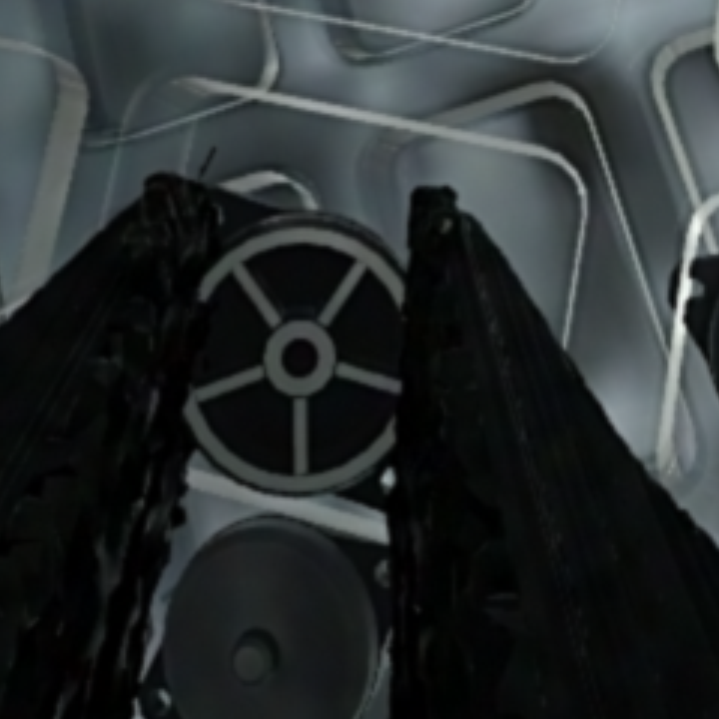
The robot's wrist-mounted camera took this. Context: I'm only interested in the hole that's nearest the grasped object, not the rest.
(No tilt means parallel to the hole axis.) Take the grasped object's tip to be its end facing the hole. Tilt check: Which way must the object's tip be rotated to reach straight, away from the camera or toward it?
The tip must be rotated 14° toward the camera.
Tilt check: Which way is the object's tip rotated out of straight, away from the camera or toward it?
The tip is rotated 14° away from the camera.
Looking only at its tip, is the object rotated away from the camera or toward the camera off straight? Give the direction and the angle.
Away from the camera, 14°
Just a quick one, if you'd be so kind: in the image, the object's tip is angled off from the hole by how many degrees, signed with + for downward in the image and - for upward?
-8°
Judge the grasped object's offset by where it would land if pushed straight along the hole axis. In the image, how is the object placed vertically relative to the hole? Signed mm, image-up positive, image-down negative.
-5.1 mm
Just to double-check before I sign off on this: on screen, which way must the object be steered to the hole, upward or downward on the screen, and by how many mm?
Upward, 5.1 mm
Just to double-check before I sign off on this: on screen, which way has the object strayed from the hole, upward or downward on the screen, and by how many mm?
Downward, 5.1 mm
